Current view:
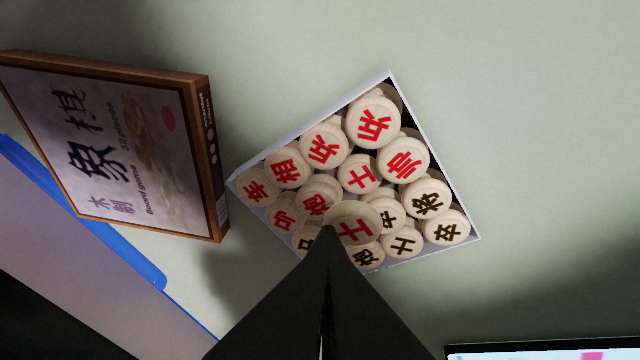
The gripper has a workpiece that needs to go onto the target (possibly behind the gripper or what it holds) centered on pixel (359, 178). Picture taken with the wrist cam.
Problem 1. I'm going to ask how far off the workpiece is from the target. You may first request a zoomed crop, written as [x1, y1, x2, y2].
[280, 120, 410, 250]
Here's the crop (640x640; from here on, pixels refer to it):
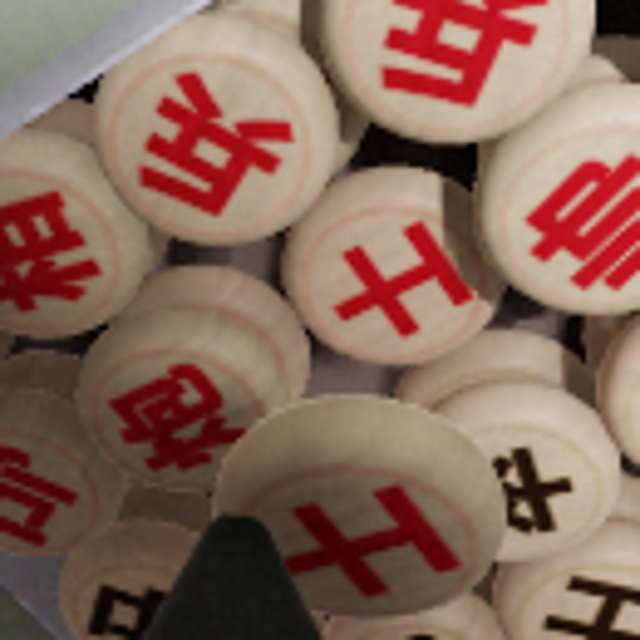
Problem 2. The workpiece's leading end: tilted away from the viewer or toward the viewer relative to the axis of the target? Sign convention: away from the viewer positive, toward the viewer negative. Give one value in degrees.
-7.7
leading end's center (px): (359, 478)
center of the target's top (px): (392, 286)
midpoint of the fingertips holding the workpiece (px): (233, 566)
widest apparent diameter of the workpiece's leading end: 268 px
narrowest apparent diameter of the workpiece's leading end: 174 px
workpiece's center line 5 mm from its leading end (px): (357, 520)
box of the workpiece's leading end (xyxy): [228, 384, 495, 560]
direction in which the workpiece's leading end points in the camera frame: [0.14, -0.66, 0.74]
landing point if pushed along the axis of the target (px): (371, 279)
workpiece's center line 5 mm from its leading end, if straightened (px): (357, 515)
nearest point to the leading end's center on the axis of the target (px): (385, 487)
